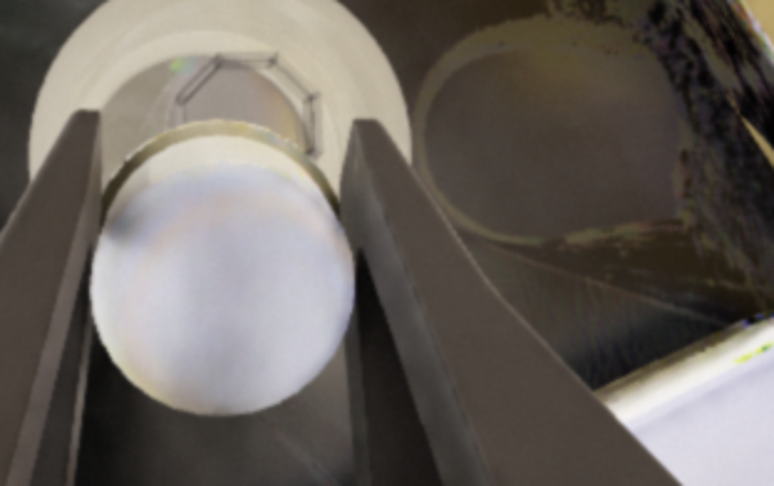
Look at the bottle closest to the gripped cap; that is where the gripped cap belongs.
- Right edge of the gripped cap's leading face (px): [346, 247]
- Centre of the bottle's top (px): [249, 124]
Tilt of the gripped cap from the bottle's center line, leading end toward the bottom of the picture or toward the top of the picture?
Up
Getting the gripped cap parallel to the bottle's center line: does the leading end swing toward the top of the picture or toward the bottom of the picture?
Down
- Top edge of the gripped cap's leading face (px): [220, 119]
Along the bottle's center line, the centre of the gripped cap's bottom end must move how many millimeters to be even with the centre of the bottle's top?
Hard to tell from nearly end-on: probably 30 to 48 mm. A side view would settle it.
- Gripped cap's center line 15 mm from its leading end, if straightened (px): [224, 253]
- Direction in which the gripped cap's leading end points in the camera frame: [-0.06, -0.04, 1.00]
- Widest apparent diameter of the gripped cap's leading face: 258 px
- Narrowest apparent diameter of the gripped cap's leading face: 251 px
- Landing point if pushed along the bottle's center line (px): [208, 237]
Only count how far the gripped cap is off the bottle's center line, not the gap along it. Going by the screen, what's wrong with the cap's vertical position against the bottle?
It's low
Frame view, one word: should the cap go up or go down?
up
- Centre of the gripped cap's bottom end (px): [218, 247]
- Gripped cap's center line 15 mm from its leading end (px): [223, 282]
